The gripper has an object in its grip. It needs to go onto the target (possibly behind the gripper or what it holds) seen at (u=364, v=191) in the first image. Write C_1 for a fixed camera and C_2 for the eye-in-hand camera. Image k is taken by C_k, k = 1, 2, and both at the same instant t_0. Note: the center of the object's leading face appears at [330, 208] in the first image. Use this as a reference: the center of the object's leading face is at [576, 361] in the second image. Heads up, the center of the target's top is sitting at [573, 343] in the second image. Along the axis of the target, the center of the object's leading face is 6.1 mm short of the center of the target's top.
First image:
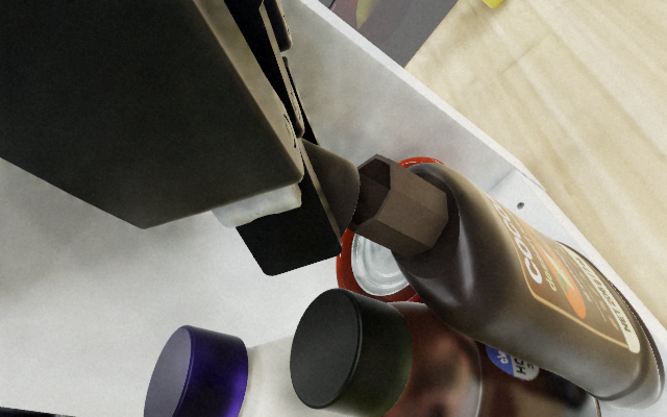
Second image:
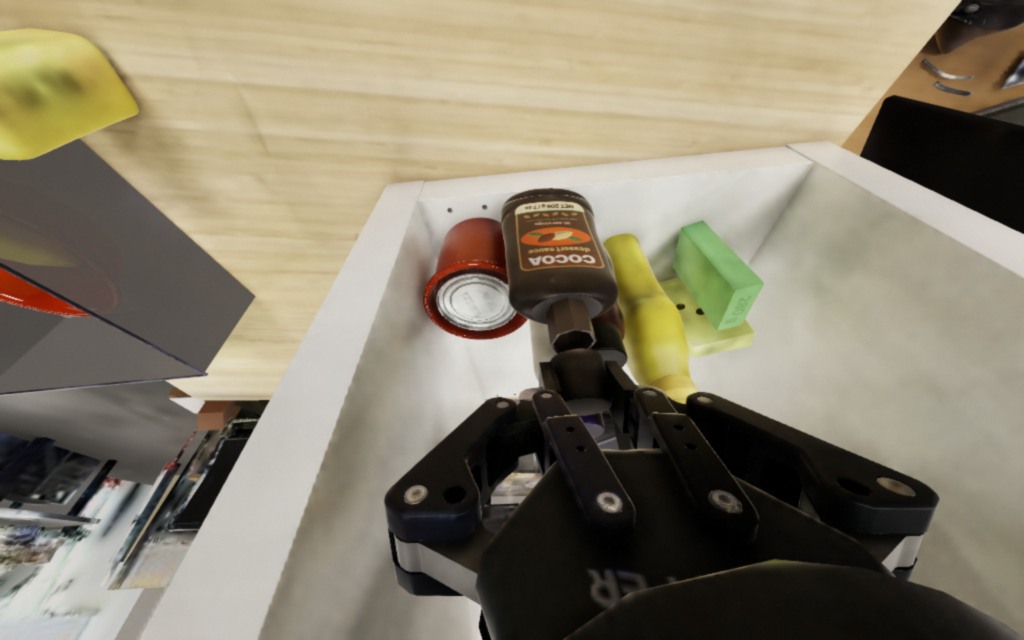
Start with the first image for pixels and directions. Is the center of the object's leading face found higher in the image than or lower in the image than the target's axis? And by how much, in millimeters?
9.0 mm lower
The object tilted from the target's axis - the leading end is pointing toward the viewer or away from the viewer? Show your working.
If it were straight, the object would be seen about 60° from end-on
It's seen about 65° from end-on
Its tail end leans 65 - 60 = 5° away from the viewer, so its leading end points toward the viewer
Answer: Toward
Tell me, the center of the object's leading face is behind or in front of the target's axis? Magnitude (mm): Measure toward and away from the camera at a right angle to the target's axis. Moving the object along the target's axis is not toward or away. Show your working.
The first image: leading end at [330, 208], target at [364, 191]
The second image: leading end at [576, 361], target at [573, 343]
Let g be the gap along the axis, d the offset away from the first image's camera, and s the offset downward in the first image
s ≈ 9.0 mm
In the first image it looks 6.7 mm out along the axis: 0.84 g + 0.54 d - 0.02 s = 6.7
In the second image it looks -0.6 mm across the axis (right is positive): -0.96 d + 0.29 s = -0.6
Solving: g = 6.0 mm, d = 3.3 mm
Answer: 3.3 mm behind
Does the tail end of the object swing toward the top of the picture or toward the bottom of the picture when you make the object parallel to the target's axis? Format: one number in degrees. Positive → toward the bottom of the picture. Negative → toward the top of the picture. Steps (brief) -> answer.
Leading end at [330, 208]
10 mm back along its center line: [300, 196]
If it were straight, that would be at [302, 194]
The difference has a component of 2.4 px toward the bottom of the picture
At about 3.5 px/mm, that's 2.4 / 3.5 = 0.7 mm
Its tail end leans asin(0.7 / 10) = 4° that way, so its leading end points toward the top of the picture
Answer: -4
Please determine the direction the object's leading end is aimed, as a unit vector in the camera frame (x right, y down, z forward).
[0.84, 0.33, 0.44]
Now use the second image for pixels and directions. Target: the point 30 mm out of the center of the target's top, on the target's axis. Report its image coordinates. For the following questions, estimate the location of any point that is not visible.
[583, 392]
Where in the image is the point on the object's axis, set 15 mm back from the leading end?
[579, 386]
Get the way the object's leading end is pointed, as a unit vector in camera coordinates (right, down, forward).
[-0.01, -0.82, 0.58]
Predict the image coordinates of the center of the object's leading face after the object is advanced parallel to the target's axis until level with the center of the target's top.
[574, 352]
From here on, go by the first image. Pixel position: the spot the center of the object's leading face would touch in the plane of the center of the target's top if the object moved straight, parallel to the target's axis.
[345, 215]
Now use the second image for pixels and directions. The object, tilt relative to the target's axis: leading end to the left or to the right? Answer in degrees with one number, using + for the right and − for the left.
3
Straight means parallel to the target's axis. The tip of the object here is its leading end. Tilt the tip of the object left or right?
Left
